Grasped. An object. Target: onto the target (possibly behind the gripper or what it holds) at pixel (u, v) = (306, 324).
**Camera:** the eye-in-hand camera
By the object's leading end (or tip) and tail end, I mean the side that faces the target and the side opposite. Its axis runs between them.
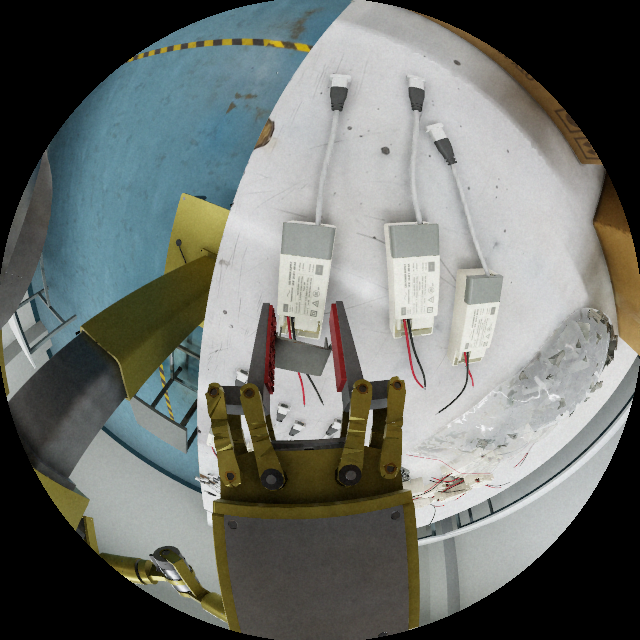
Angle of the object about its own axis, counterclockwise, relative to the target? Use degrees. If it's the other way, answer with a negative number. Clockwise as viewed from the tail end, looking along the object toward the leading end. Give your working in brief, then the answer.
Across its leading end, its midline runs from [277, 338] to [322, 349]
Matched to the target, that would run from [277, 342] to [323, 345]
So it's rolled about 11° clockwise
=> -11
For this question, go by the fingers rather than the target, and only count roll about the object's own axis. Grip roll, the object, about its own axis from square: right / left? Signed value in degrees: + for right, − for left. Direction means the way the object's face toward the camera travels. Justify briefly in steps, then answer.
Across its leading end, its midline runs from [277, 338] to [322, 349]
Square in the fingers, that would run from [277, 344] to [323, 343]
So it's rolled about 17° right
=> +17
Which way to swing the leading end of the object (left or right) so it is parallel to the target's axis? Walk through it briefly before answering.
Leading end at [300, 344]
10 mm back along its center line: [300, 351]
If it were straight, that would be at [298, 351]
The difference has a component of 2.2 px right
At about 1.39 px/mm, that's 2.2 / 1.39 = 1.6 mm
Its tail end leans asin(1.6 / 10) = 9° that way, so its leading end points left
=> Right
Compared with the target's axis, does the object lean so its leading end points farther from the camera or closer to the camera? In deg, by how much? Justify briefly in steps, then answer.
Leading end at [300, 344]
10 mm back along its center line: [300, 351]
If it were straight, that would be at [298, 351]
The difference has a component of 0.8 px closer to the camera
At about 1.09 px/mm, that's 0.8 / 1.09 = 0.7 mm
Its tail end leans asin(0.7 / 10) = 4° that way, so its leading end points farther from the camera
=> Farther, 4°
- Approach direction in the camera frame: [0.09, -0.47, 0.88]
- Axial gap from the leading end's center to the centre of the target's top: 30.8 mm
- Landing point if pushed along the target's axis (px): [306, 324]
